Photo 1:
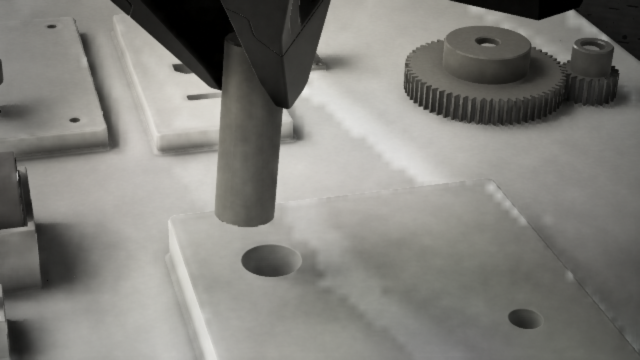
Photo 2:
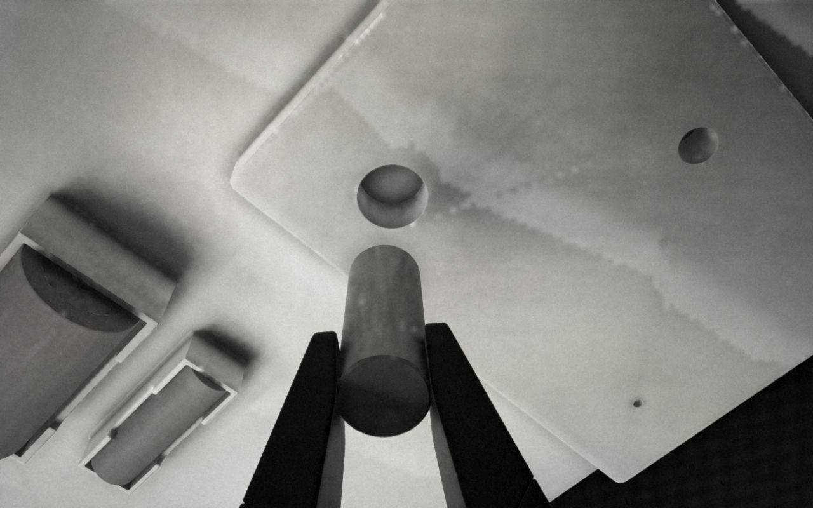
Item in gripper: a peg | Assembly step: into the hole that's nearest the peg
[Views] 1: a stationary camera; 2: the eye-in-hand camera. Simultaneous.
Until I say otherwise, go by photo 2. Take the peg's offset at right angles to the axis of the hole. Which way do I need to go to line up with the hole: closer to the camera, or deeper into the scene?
Closer to the camera.
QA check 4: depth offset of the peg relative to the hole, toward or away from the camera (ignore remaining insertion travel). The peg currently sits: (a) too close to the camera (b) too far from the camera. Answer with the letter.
b
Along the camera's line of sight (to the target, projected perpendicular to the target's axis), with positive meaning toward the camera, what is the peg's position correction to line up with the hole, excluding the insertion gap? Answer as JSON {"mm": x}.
{"mm": 10.6}
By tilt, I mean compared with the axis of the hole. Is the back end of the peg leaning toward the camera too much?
Yes
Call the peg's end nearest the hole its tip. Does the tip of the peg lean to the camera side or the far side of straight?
It leans to the far side, by 8°.
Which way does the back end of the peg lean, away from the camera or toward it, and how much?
Toward the camera, 8 degrees.
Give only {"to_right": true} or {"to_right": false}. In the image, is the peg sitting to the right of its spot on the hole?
{"to_right": false}
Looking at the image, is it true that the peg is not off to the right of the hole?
Yes
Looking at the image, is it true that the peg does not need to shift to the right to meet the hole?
No
